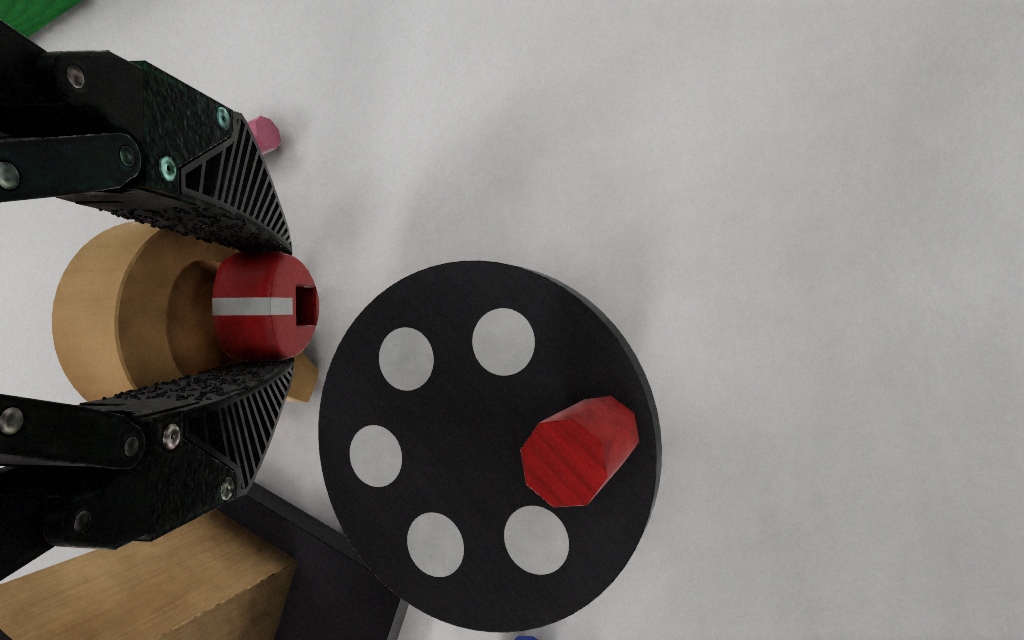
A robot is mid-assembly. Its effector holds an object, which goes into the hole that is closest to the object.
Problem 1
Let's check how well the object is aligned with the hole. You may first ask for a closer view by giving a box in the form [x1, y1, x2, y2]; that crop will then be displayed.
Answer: [70, 140, 370, 440]
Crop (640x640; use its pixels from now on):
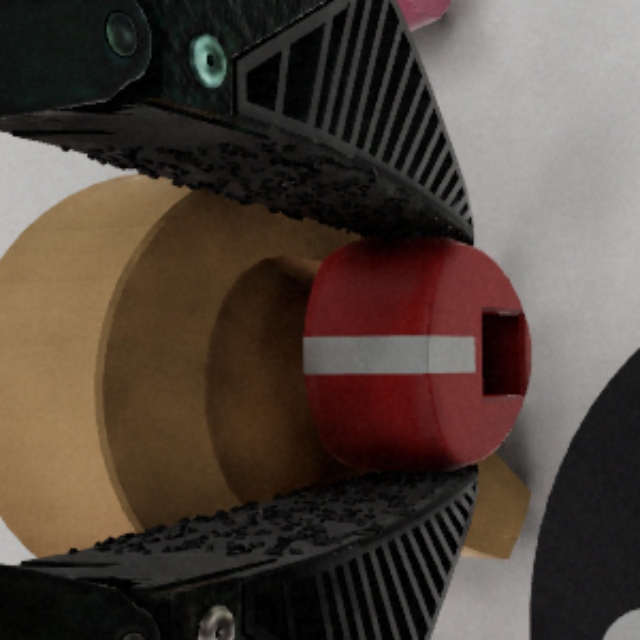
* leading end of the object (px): (363,355)
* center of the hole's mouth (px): (314,388)
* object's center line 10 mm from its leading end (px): (428,354)
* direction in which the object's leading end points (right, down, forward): [-0.99, 0.00, 0.14]
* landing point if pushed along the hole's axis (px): (330,355)
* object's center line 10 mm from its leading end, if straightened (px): (417,355)

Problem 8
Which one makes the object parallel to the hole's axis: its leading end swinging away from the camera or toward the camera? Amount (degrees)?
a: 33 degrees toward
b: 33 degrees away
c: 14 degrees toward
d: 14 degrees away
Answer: d

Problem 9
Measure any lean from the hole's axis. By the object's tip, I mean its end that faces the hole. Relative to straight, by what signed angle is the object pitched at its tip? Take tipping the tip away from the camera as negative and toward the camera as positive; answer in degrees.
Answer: +14°

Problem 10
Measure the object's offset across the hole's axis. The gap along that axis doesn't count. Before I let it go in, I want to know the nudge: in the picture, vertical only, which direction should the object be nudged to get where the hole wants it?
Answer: Down

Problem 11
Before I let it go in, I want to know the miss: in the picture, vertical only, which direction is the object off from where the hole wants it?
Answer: Up

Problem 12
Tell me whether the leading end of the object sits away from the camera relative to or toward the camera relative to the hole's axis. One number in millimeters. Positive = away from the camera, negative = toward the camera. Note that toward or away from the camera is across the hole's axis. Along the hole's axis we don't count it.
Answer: 3

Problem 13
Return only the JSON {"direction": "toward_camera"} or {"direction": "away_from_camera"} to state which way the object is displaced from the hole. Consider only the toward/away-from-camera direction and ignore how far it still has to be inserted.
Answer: {"direction": "away_from_camera"}

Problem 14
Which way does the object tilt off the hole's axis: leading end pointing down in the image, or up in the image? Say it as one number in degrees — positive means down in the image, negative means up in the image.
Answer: 1
